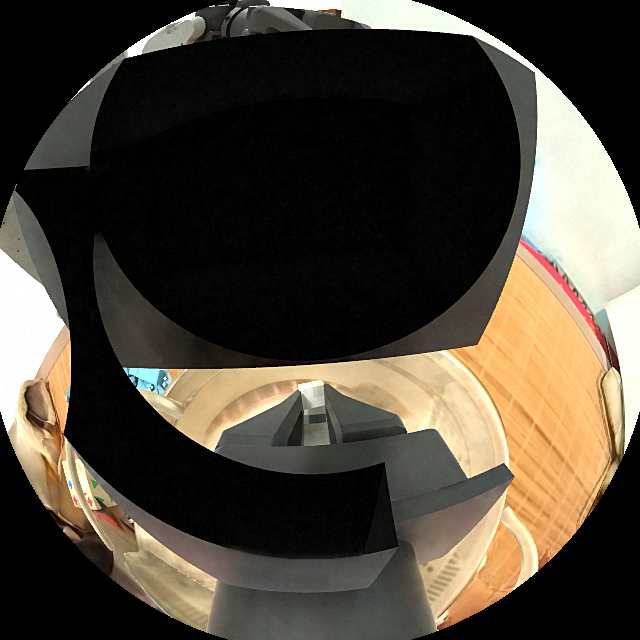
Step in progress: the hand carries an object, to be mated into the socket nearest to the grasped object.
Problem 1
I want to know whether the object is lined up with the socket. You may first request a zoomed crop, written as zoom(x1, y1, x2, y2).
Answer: zoom(270, 350, 370, 450)
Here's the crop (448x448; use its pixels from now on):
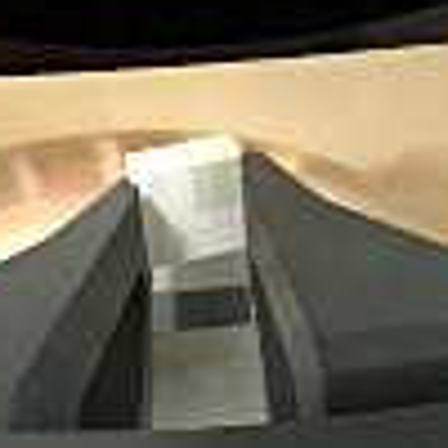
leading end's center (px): x=194, y=245
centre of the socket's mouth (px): x=197, y=308
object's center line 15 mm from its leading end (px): x=184, y=156
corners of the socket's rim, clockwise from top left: x=136, y=294, x=255, y=284, x=261, y=322, x=136, y=333
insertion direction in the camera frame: [0.07, 0.97, 0.22]
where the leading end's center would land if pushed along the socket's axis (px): x=204, y=340
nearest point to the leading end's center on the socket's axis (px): x=187, y=215
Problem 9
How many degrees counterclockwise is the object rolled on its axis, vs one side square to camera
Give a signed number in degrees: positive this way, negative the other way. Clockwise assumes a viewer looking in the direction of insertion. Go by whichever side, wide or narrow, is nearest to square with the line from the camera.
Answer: 13
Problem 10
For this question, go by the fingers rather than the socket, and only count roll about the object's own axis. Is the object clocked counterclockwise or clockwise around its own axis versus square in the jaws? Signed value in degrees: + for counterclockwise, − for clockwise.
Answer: 16
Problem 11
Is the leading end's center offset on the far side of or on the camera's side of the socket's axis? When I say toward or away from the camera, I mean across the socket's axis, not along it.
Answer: camera's side
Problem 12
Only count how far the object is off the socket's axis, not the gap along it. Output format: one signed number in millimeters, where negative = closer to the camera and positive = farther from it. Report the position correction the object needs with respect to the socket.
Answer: 8.2
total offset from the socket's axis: 8.2 mm
